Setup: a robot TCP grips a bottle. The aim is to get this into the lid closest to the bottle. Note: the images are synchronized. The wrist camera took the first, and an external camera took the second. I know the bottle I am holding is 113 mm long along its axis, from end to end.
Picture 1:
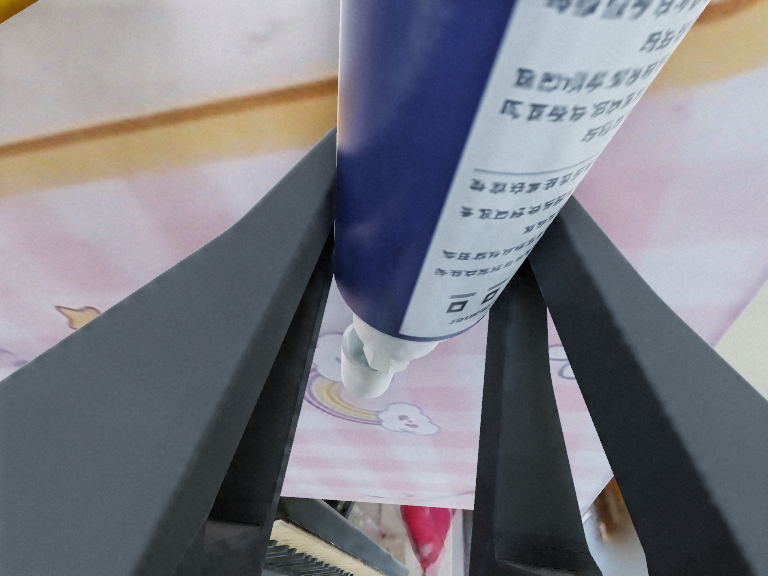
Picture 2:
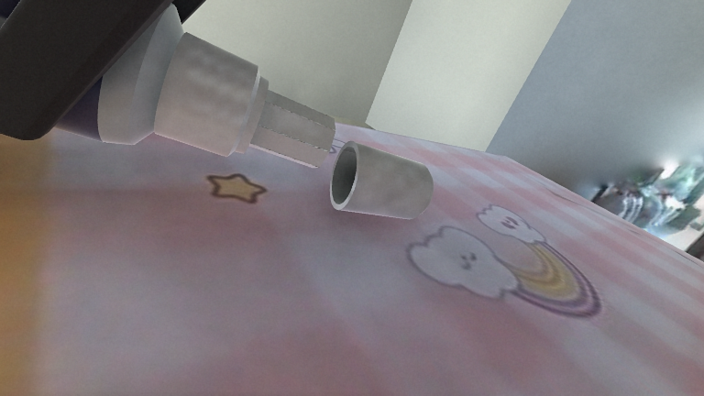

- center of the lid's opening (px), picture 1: (372, 343)
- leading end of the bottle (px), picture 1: (388, 350)
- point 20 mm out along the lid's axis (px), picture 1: (379, 305)
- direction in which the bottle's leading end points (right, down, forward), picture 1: [-0.12, 0.51, 0.85]
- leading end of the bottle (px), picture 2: (323, 143)
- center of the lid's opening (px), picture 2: (343, 175)
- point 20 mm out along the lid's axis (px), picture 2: (266, 157)
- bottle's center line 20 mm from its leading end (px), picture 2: (245, 112)
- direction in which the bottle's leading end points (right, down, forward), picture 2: [0.85, 0.28, 0.44]
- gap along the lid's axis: 6.5 mm
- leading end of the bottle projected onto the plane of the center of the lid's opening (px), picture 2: (346, 149)
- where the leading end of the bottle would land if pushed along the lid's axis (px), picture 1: (385, 361)
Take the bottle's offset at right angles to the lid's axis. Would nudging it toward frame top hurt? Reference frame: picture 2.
Yes
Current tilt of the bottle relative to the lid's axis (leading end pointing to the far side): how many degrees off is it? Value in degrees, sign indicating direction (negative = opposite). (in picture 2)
2
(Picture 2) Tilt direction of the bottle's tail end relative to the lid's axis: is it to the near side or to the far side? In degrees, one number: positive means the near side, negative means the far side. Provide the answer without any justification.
2
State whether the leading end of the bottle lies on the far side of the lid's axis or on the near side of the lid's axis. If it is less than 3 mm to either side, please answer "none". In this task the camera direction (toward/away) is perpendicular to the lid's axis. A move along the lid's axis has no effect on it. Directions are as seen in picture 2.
none
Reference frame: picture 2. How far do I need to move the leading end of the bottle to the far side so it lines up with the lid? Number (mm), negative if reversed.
-2.3
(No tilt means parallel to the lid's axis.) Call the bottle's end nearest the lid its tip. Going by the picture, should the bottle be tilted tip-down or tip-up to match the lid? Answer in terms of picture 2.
tip-up
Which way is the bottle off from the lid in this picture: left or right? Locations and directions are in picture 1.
right
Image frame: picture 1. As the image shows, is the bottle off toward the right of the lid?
Yes
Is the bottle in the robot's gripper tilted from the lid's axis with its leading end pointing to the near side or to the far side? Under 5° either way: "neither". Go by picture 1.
far side
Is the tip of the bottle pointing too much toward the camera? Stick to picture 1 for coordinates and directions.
No
